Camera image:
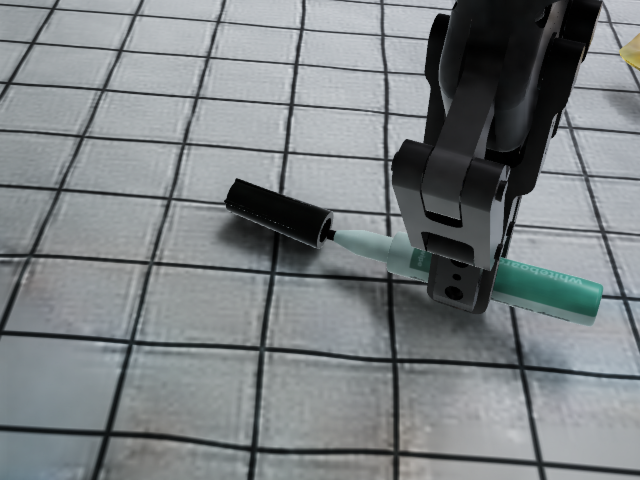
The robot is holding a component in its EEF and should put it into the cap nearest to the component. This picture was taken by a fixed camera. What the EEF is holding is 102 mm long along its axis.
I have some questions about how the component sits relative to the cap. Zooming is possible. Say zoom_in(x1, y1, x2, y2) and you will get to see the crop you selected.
zoom_in(290, 180, 400, 290)
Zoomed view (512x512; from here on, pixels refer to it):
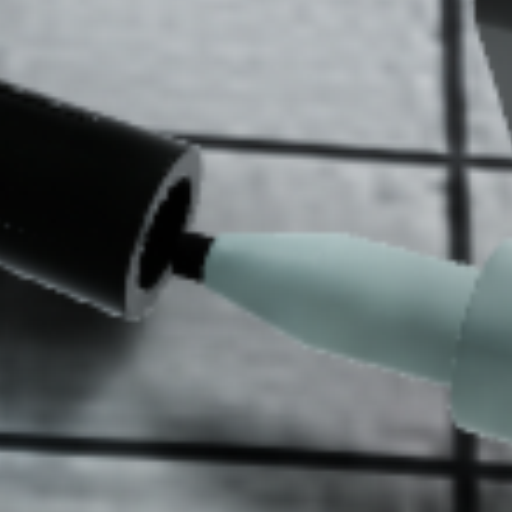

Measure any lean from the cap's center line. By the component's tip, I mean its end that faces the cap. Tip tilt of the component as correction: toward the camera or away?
As correction, the tip should be tilted 5° toward the camera.

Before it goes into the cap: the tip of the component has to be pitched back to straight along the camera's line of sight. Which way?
Toward the lens

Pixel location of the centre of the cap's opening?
[164, 234]

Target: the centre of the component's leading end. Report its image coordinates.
[179, 252]

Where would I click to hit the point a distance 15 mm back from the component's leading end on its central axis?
[345, 296]

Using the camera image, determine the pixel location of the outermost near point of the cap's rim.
[149, 228]

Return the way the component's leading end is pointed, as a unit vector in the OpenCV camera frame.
[-0.91, -0.25, 0.34]

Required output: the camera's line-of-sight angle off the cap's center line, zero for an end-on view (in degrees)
75

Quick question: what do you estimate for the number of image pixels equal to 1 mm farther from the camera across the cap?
3.1

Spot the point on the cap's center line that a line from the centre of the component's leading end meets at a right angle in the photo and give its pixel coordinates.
[188, 242]

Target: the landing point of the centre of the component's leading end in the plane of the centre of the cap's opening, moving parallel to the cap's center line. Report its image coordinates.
[156, 243]

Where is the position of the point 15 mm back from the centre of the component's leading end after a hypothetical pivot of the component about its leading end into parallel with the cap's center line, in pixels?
[343, 315]
